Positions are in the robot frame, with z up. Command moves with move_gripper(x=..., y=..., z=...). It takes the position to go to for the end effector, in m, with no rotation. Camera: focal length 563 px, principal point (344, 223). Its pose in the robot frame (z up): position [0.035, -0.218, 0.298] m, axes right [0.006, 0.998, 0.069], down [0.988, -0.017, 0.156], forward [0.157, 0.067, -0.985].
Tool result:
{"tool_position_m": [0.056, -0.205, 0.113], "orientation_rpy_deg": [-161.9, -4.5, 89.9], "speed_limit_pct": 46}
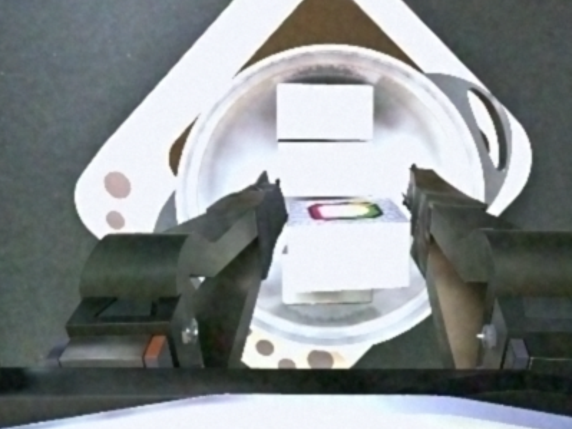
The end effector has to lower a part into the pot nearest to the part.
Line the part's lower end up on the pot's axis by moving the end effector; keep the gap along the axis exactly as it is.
move_gripper(x=0.048, y=-0.208, z=0.113)
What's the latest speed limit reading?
46%
